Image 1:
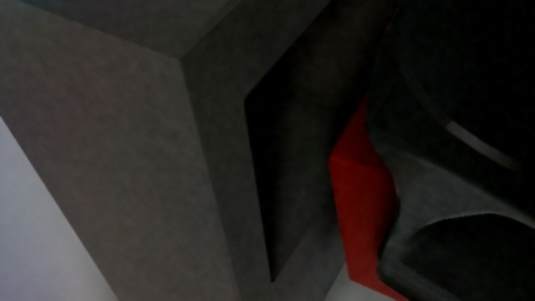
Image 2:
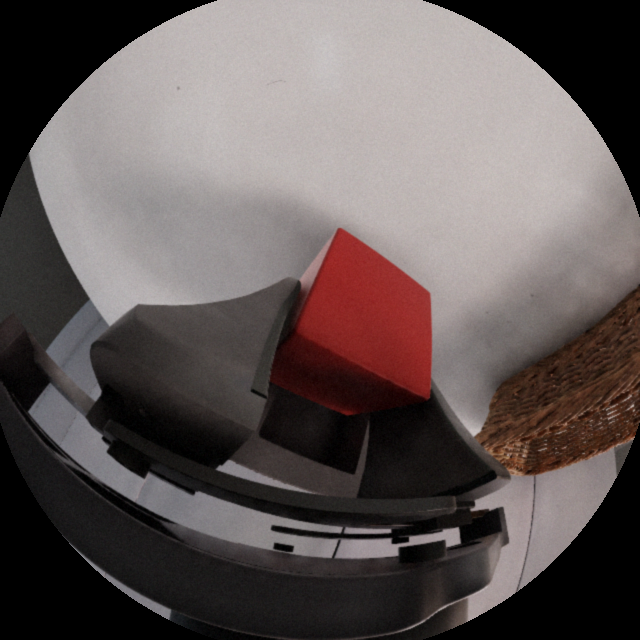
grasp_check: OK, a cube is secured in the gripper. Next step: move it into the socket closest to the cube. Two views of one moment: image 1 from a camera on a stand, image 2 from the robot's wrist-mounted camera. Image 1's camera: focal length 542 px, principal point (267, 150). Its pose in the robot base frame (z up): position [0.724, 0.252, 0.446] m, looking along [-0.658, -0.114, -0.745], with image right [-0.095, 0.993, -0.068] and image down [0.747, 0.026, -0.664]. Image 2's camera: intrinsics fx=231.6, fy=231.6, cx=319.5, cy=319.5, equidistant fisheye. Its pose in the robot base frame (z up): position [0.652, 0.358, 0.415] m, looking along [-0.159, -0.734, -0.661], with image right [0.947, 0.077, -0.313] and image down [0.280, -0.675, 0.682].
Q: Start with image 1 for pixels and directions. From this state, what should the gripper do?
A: Tilt the cube's tail end 3.7 degrees down in the image and 3.5 degrees away from the camera, pivoting on its leading end. Twist it 4.5 degrees clockwise, as seen from its tail end. Move the cube 2.3 mm up in the image and 28.3 mm toward the camera. Then push it straight in.
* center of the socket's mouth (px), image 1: (332, 114)
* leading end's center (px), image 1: (384, 145)
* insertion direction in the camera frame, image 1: [-0.85, -0.35, 0.39]
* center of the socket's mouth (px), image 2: (327, 409)
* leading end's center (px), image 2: (318, 351)
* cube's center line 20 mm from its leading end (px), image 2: (339, 336)
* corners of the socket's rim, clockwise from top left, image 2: (300, 341), (375, 387), (354, 475), (257, 436)
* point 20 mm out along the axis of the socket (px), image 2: (351, 400)
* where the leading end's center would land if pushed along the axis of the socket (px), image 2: (313, 355)
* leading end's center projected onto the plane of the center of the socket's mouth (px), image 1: (363, 137)
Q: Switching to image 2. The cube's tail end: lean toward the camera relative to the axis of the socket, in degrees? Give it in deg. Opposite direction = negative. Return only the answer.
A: 4.4
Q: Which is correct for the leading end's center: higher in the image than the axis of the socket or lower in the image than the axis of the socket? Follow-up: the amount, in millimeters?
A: higher, 27.1 mm
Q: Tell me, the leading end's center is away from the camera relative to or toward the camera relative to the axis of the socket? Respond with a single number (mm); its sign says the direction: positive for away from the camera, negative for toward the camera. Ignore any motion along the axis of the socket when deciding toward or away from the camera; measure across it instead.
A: 8.7
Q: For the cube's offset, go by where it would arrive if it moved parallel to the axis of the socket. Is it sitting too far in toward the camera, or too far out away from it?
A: Too far out away from it
